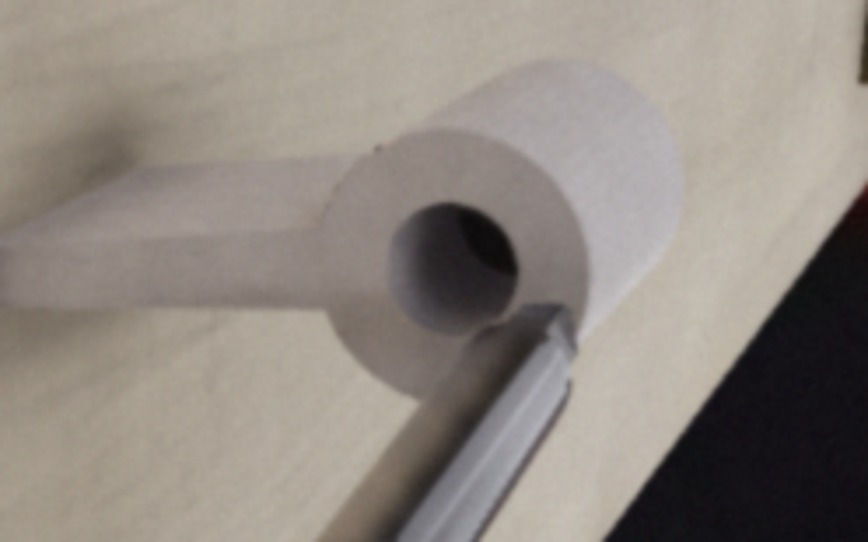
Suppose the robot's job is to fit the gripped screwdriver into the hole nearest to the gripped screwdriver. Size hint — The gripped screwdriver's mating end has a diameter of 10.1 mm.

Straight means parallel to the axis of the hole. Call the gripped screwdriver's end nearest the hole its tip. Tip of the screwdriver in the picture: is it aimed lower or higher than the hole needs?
higher
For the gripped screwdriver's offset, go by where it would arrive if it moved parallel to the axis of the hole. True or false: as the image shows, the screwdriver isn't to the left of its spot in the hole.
True
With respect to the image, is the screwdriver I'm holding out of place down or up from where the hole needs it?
down
